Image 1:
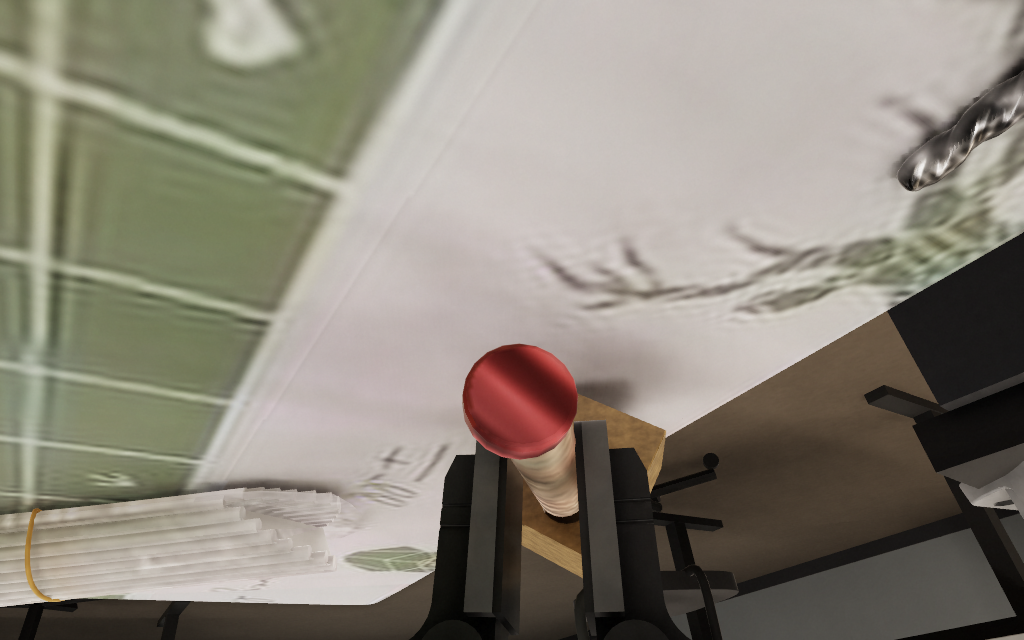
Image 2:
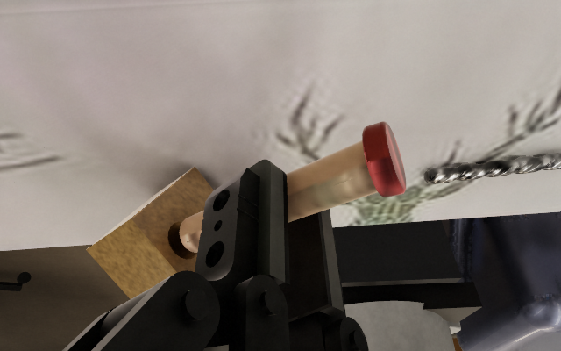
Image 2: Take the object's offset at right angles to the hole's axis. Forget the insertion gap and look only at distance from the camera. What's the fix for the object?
Move it away from the camera.
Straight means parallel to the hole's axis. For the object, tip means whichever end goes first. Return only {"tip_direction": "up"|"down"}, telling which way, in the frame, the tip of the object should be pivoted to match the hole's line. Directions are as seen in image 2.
{"tip_direction": "down"}
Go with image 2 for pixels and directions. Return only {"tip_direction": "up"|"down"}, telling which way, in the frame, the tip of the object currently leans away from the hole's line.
{"tip_direction": "up"}
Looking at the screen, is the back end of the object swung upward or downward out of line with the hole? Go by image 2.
downward
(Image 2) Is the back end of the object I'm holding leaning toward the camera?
Yes.
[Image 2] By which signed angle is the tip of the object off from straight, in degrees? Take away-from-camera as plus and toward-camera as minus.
+6°
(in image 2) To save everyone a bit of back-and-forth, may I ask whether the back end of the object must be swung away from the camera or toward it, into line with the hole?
Away
